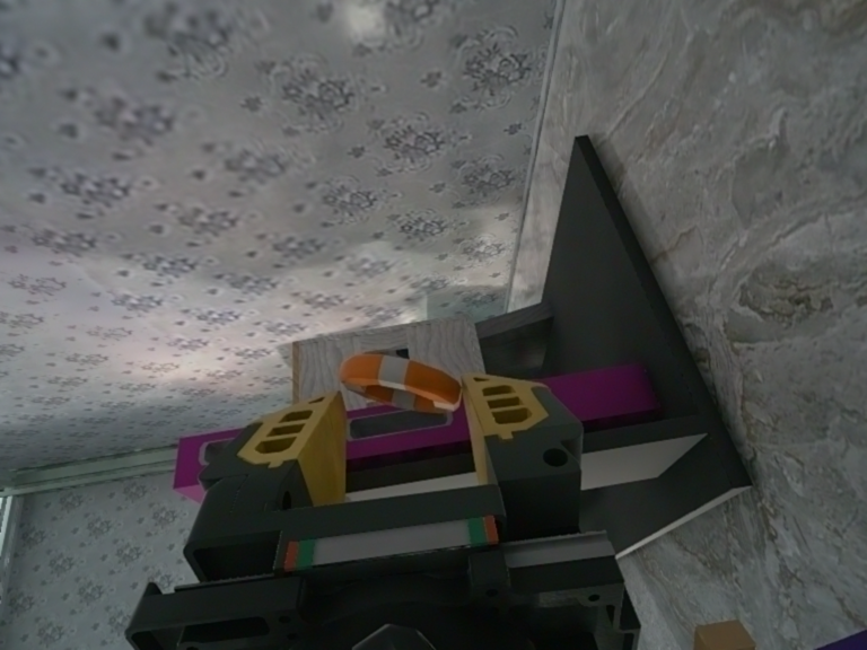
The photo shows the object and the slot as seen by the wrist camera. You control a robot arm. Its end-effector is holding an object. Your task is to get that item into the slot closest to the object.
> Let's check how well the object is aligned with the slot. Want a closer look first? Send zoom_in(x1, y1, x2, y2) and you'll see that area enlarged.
zoom_in(280, 300, 500, 520)
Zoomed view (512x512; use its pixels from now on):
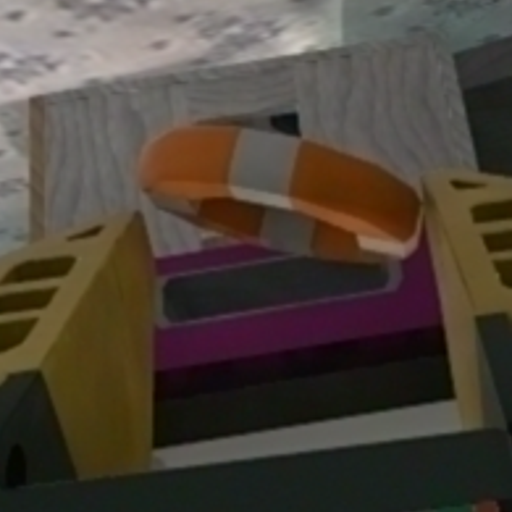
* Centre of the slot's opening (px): [275, 283]
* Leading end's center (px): [295, 229]
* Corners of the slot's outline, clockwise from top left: [161, 278], [384, 242], [391, 287], [163, 325]
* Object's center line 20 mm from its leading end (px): [283, 202]
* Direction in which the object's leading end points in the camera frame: [0.05, 0.36, 0.93]
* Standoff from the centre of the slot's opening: 32.0 mm
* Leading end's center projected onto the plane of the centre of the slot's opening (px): [312, 293]
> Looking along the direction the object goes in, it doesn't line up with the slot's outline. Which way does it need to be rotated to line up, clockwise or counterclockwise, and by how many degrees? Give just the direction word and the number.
counterclockwise 21
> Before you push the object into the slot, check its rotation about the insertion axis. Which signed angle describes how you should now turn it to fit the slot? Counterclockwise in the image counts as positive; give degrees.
+21°
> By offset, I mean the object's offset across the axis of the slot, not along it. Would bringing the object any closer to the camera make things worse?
Yes
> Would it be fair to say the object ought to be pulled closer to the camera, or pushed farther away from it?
pushed
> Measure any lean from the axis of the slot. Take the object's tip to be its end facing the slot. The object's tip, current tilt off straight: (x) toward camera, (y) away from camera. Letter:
y
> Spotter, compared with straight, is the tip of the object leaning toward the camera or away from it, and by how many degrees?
Away from the camera, 11°
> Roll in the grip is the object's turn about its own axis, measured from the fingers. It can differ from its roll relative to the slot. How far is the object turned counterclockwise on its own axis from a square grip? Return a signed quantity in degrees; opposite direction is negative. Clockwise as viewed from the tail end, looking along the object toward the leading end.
-19
